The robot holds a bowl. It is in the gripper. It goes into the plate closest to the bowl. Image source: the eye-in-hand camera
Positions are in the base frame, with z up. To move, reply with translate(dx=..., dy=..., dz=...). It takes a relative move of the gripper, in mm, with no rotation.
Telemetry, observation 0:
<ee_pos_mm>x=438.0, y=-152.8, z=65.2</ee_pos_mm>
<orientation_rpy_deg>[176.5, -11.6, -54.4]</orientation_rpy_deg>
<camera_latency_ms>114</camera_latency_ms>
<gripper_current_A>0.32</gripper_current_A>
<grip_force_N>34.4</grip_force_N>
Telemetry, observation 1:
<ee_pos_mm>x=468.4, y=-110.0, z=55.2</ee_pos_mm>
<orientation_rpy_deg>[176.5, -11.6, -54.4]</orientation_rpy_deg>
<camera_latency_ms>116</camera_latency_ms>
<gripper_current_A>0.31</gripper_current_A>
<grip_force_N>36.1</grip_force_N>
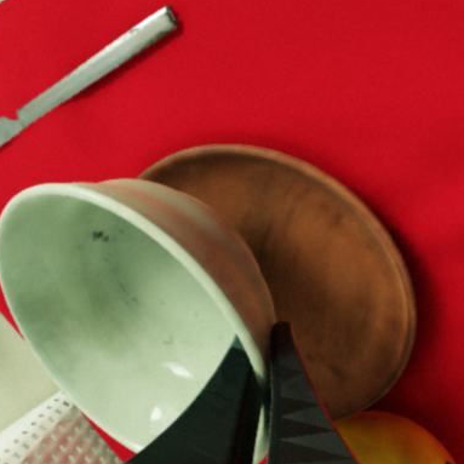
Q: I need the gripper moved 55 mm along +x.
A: translate(dx=55.0, dy=0.0, dz=0.0)
